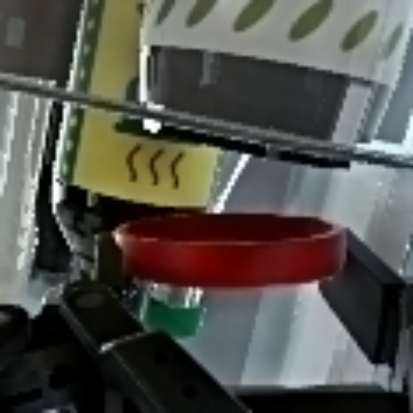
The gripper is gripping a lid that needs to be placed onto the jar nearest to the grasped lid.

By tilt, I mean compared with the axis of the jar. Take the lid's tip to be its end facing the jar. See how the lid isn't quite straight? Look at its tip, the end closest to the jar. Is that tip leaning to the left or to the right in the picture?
Left

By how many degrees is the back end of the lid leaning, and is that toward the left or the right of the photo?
15°, toward the right.

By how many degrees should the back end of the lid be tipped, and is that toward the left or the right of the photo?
15°, toward the left.

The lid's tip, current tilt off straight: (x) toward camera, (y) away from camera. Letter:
y
